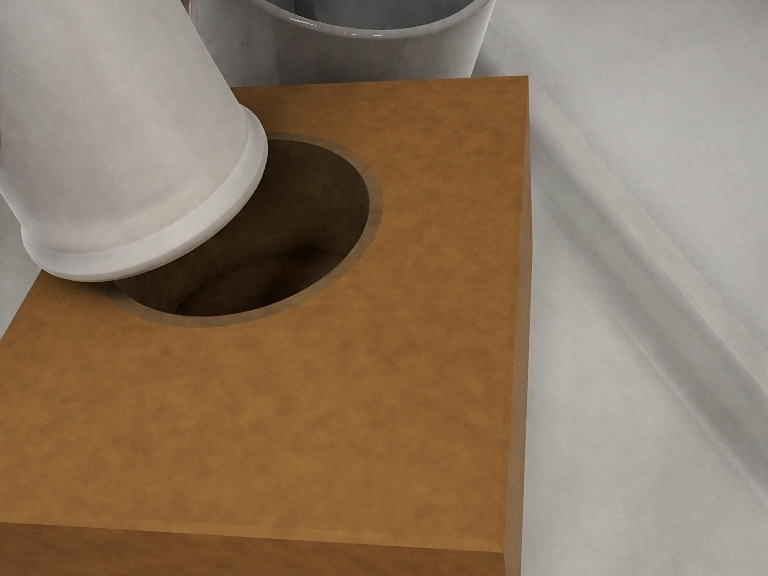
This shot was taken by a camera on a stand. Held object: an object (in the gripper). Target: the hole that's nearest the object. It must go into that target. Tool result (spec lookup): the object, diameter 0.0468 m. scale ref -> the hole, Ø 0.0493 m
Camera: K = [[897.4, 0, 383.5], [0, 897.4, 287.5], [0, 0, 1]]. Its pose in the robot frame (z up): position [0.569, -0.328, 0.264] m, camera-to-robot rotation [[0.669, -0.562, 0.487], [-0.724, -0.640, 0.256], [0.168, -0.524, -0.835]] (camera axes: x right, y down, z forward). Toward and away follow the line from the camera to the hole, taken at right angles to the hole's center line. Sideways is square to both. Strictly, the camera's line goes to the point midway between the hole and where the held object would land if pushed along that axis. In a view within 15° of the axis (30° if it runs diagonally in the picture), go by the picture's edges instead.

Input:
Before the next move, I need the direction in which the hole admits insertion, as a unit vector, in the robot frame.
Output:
[0.03, -0.37, -0.93]
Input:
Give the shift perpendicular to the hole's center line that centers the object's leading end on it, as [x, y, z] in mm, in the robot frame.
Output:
[8.8, -10.7, 4.6]
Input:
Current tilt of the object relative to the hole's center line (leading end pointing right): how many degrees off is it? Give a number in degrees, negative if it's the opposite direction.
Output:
8
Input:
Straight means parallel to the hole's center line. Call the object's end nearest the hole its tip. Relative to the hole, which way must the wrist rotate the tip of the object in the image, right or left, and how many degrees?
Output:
Left, 8 degrees
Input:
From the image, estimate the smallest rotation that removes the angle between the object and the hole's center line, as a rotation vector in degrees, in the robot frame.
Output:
[5, 6, -2]
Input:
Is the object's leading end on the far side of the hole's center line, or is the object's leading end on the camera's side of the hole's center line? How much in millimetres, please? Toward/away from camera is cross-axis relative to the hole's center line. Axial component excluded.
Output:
6.4 mm to the far side
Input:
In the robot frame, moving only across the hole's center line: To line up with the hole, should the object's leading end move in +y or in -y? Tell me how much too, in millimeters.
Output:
10.7 mm -y
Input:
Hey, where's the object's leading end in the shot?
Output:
(148, 188)
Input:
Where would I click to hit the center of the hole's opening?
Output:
(237, 218)
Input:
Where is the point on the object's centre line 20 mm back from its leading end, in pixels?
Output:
(92, 98)
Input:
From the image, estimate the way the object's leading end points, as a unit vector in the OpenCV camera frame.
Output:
[0.28, 0.67, 0.69]
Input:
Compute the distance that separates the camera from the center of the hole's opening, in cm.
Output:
16.8 cm
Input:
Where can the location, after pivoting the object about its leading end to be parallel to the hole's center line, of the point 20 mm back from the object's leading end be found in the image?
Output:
(110, 93)
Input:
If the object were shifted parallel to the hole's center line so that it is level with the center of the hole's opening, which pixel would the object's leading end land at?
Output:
(161, 222)
